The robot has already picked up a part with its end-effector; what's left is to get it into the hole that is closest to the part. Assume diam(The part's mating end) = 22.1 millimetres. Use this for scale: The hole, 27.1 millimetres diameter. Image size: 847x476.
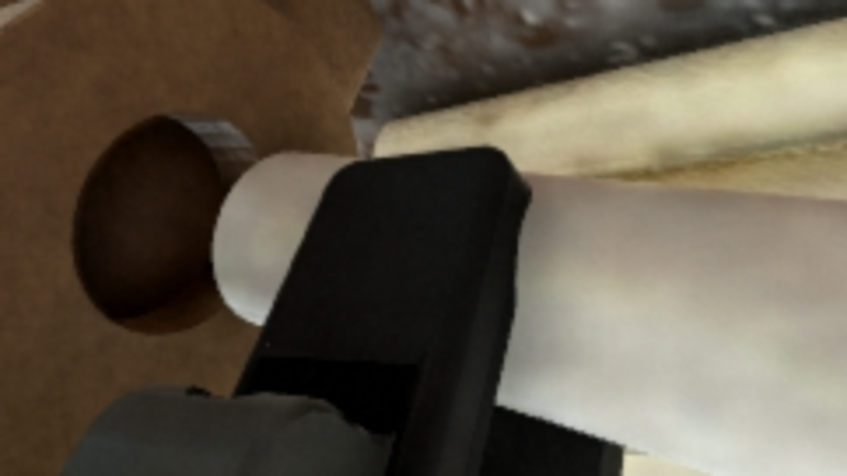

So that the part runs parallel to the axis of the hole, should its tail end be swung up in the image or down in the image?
up
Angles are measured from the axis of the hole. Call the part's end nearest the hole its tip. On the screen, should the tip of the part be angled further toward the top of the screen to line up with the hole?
No
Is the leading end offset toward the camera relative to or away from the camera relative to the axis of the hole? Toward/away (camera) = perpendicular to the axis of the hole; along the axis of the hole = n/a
away
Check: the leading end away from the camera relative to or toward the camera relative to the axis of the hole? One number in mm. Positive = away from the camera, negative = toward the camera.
13.0
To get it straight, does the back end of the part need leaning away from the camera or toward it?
Toward the camera
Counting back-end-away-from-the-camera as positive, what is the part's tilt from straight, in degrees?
1.6 degrees
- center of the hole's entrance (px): [181, 218]
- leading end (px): [282, 235]
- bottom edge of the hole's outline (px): [155, 335]
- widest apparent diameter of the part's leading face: 175 px
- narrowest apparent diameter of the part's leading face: 128 px
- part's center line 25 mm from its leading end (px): [421, 264]
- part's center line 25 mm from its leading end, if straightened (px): [419, 254]
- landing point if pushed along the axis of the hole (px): [263, 233]
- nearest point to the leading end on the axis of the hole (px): [199, 221]
